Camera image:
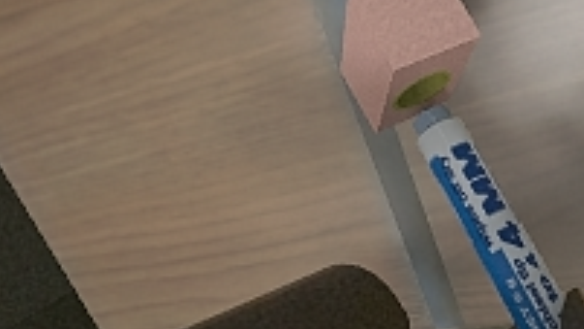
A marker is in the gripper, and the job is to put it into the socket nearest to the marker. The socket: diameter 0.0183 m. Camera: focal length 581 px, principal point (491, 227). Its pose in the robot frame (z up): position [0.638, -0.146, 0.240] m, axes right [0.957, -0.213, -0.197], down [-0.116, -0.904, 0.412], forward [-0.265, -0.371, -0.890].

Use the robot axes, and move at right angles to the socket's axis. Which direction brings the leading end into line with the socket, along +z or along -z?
+z

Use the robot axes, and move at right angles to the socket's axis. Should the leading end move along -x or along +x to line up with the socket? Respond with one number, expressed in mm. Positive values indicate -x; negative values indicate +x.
-4.2

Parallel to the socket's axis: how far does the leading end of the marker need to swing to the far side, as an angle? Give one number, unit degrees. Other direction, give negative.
-4.8

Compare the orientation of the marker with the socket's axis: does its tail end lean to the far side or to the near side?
Near side

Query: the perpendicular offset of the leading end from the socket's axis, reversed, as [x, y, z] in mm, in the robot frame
[4.2, 5.4, 9.4]

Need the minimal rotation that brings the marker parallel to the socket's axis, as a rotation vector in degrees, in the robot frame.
[4, 2, -1]

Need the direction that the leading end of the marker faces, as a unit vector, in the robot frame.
[-0.40, 0.83, -0.39]

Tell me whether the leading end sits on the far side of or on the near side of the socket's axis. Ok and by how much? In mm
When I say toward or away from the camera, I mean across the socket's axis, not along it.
Hard to tell from this view: somewhere between 2.0 mm to the far side and 14.0 mm to the far side. A closer look or another angle would help.

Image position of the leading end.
(425, 107)

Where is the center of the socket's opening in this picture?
(422, 91)

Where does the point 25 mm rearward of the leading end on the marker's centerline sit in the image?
(461, 170)

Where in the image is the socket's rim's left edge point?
(397, 105)

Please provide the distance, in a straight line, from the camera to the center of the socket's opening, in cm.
19.0 cm

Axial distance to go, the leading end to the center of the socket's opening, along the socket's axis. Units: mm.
1.5 mm

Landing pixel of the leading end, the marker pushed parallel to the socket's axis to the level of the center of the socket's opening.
(423, 103)
